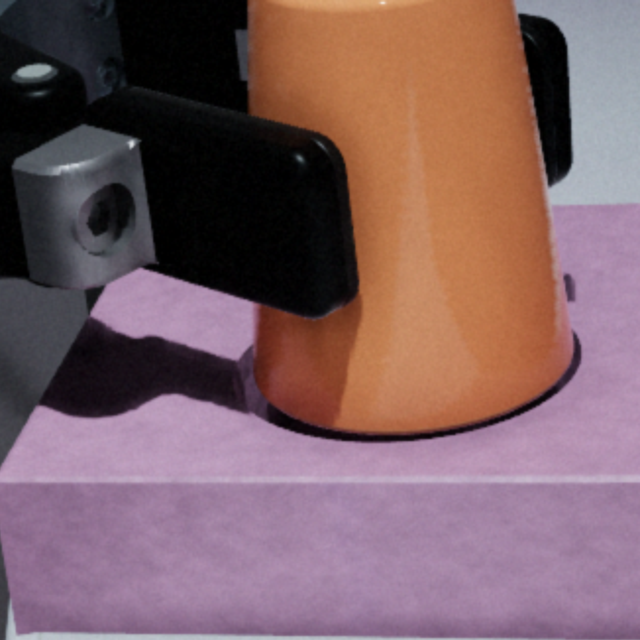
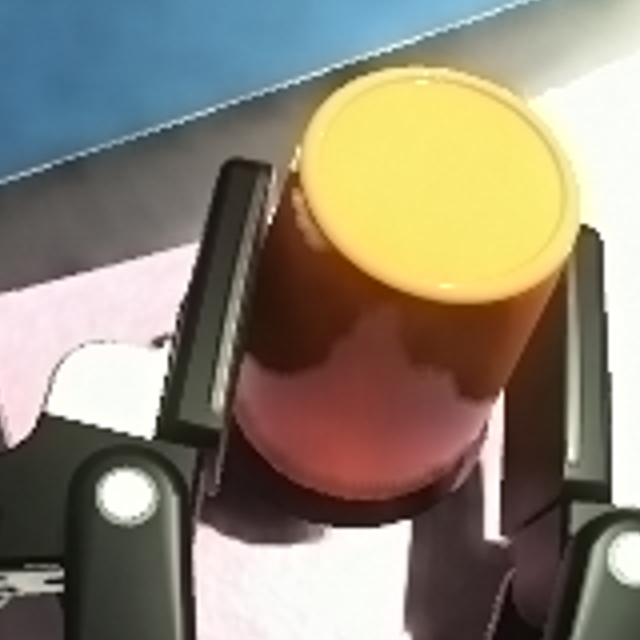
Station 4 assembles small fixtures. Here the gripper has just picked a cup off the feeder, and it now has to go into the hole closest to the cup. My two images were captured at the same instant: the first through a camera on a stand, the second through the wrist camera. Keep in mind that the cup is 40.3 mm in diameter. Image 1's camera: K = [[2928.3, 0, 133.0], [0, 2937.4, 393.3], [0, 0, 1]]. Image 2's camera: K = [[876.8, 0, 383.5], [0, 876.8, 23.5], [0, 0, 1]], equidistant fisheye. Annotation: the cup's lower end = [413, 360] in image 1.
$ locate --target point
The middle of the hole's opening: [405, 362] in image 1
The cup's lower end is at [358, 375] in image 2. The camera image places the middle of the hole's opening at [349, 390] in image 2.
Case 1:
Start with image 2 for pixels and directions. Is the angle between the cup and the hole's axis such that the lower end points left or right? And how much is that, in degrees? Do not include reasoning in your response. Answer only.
1 degree left
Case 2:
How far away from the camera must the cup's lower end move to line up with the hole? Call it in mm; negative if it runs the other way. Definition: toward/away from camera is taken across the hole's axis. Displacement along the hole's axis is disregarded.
-2.4
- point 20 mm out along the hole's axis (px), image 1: [392, 217]
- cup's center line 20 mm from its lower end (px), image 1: [399, 215]
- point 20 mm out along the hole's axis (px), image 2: [370, 335]
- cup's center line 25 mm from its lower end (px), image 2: [392, 299]
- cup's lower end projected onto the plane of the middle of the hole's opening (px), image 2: [357, 378]
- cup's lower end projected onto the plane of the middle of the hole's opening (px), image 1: [413, 369]
